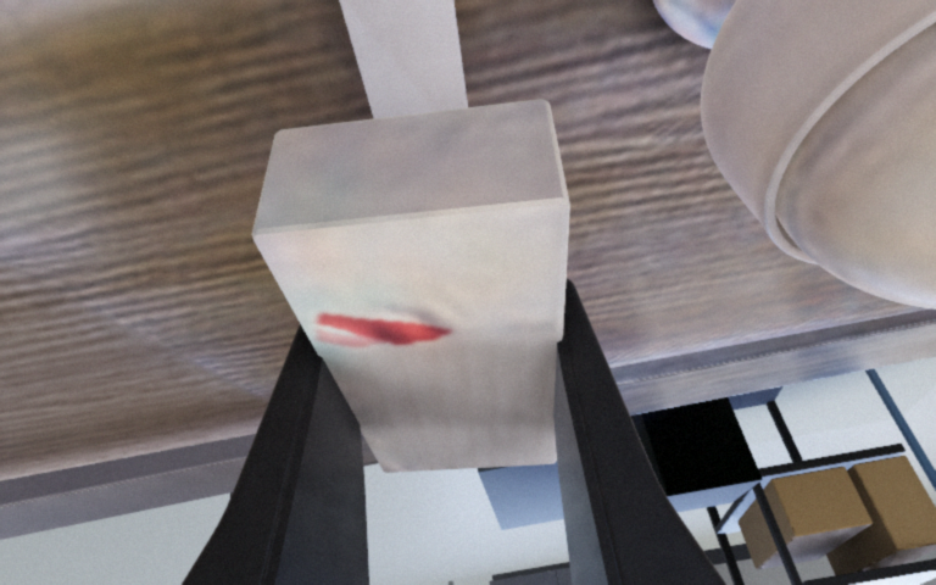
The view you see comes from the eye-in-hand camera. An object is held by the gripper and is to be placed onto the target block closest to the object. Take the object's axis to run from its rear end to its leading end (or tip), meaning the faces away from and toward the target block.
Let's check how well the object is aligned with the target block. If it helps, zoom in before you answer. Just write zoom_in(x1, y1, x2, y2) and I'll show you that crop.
zoom_in(60, 0, 640, 580)
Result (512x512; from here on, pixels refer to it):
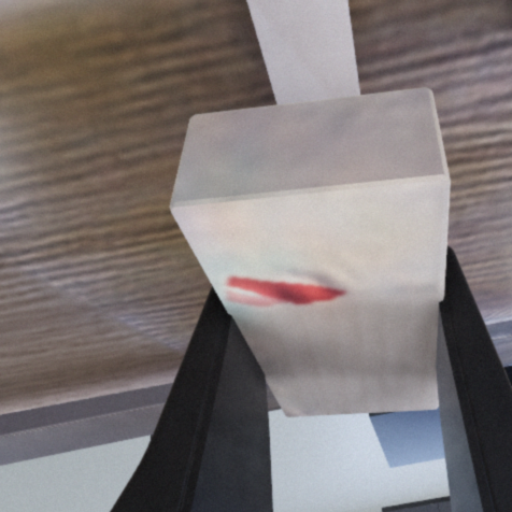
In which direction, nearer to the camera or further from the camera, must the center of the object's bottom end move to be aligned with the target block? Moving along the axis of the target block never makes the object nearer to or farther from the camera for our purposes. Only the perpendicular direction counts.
nearer
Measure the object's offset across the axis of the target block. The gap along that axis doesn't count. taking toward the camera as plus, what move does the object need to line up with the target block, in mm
+2 mm
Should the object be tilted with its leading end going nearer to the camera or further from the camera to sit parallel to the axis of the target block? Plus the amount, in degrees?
1° nearer
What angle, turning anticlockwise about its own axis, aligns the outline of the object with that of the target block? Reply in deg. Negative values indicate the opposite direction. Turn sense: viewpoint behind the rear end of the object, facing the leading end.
1
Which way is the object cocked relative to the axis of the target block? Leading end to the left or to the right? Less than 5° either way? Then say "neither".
right
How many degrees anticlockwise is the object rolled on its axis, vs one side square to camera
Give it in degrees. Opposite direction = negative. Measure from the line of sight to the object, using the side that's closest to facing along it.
8
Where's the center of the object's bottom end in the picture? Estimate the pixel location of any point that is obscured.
[339, 254]
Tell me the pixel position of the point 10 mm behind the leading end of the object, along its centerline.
[338, 308]
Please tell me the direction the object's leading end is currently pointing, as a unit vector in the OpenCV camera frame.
[-0.02, -0.80, 0.60]
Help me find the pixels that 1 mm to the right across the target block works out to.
5.3
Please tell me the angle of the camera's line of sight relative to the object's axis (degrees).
53
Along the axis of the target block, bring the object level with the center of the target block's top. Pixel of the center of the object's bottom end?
[323, 137]
